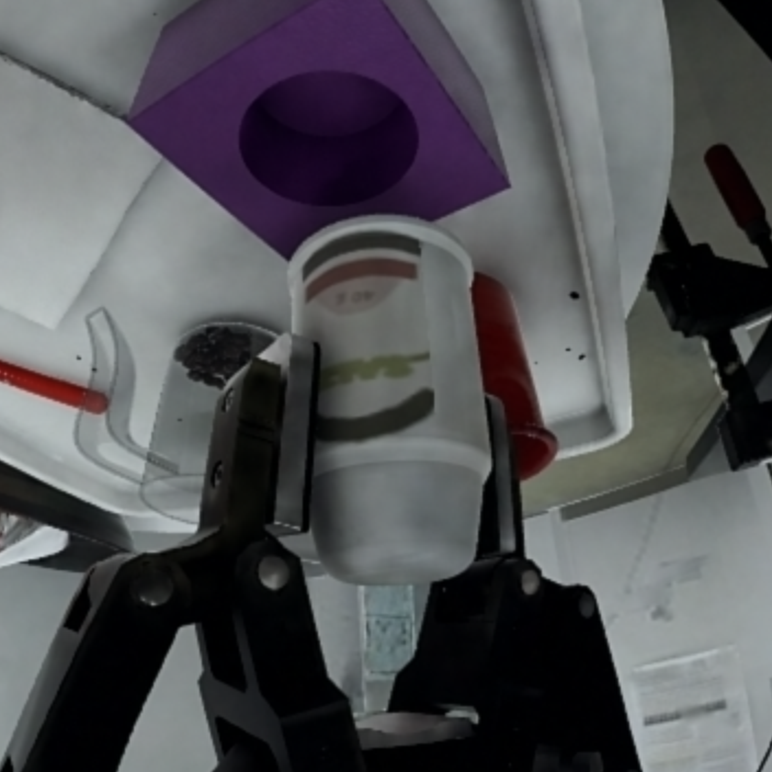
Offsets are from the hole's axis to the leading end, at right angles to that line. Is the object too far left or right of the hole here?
right

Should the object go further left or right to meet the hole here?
left

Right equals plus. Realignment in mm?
-11.5 mm

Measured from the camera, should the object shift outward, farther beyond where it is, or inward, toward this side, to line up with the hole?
Inward
